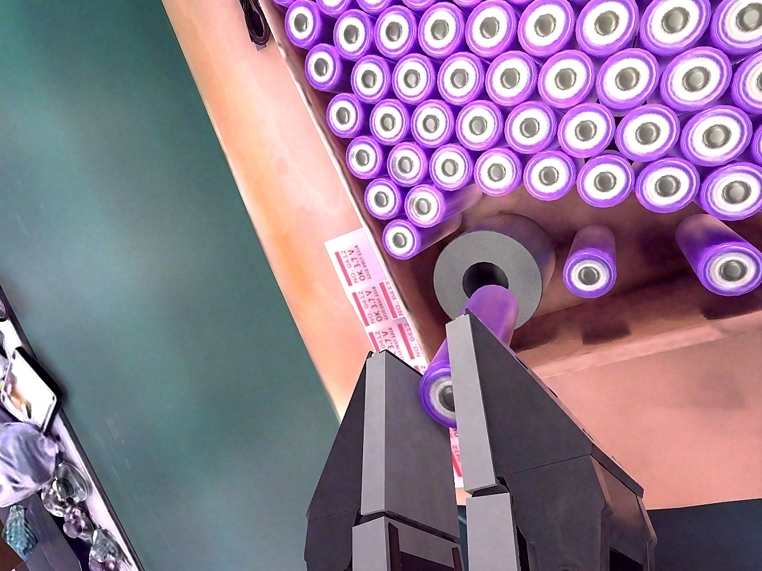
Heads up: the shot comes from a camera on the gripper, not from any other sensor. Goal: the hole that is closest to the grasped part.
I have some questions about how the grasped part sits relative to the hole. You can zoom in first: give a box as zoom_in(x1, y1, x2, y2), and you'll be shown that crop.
zoom_in(460, 250, 610, 400)
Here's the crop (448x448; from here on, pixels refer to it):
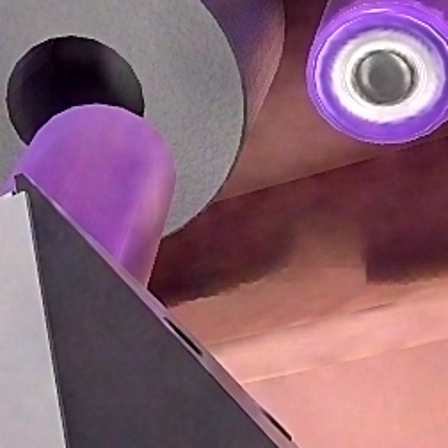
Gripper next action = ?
Swing the grasped part's rear end 4 degrees left, pivoting on its leading end. Move the grasped part 11.2 mm left and 2.7 mm down in the image. Then slide it straight in.
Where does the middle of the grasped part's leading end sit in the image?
(100, 170)
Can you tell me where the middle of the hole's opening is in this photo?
(73, 102)
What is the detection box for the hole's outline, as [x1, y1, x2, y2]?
[6, 36, 143, 167]
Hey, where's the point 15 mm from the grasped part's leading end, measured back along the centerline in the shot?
(80, 215)
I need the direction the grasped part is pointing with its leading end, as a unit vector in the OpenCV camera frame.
[0.37, -0.30, 0.88]
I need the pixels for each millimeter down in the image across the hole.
6.4
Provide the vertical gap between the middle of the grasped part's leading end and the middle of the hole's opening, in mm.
33.2 mm
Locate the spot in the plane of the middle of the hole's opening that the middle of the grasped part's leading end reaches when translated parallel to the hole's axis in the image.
(152, 96)
